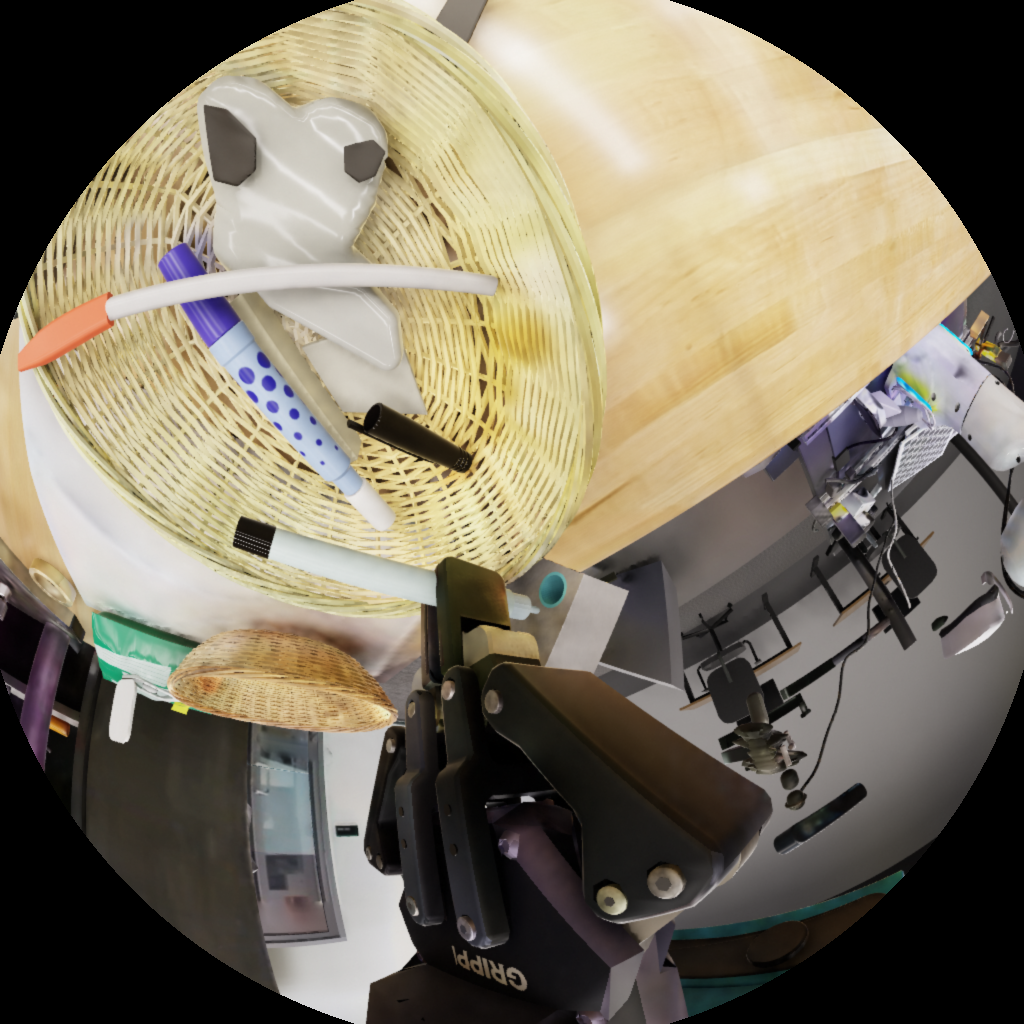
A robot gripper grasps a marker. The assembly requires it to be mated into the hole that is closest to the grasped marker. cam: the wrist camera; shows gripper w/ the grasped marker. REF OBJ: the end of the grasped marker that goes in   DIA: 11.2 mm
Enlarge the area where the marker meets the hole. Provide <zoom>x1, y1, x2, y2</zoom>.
<zoom>480, 540, 630, 690</zoom>
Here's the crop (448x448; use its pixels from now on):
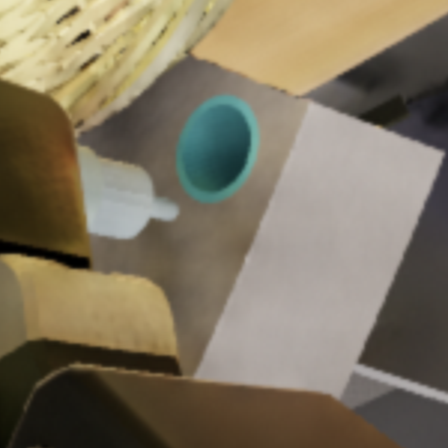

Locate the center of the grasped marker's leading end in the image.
(176, 211)

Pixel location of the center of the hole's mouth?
(216, 148)

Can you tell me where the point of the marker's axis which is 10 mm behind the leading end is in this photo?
(116, 199)

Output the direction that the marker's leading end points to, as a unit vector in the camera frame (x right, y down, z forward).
[0.78, 0.31, 0.55]

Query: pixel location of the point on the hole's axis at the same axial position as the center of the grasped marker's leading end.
(193, 141)

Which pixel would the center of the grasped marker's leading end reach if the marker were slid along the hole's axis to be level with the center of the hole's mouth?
(199, 217)
